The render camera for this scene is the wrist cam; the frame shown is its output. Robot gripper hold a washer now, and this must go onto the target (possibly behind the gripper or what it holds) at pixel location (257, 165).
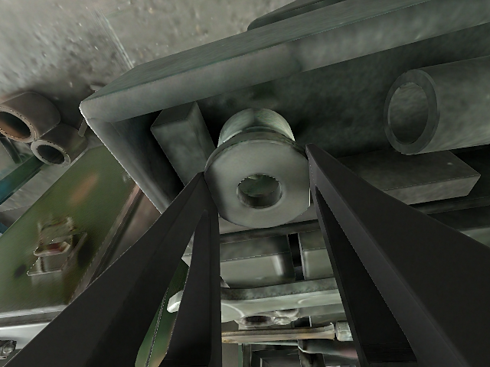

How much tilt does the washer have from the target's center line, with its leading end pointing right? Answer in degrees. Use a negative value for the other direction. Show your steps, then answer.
Leading end at (258, 181)
10 mm back along its center line: (259, 197)
If it were straight, that would be at (259, 198)
The difference has a component of 0.6 px left
At about 2.58 px/mm, that's 0.6 / 2.58 = 0.2 mm
Its tail end leans asin(0.2 / 10) = 1° that way, so its leading end points right
Final answer: 1

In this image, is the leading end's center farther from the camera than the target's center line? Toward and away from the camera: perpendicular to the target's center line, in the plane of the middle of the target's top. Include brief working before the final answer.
Leading end at (258, 181), target at (257, 165)
Gap along the axis ≈ 13.5 mm
Pushed straight on, it lands at (256, 162)
Its miss has a component of 3.3 px closer to the camera
Scale that way ≈ 1.68 px/mm
Offset = 3.3 / 1.68 = 2.0 mm
Final answer: No

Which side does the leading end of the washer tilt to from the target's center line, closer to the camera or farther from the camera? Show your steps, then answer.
If it were straight, the washer would be seen about 42° from end-on
It's seen about 39° from end-on
Its tail end leans 42 - 39 = 3° closer to the camera, so its leading end points farther from the camera
Final answer: Farther
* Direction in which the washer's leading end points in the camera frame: [0.02, -0.64, 0.77]
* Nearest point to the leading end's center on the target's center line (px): (259, 184)
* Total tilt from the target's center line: 3°
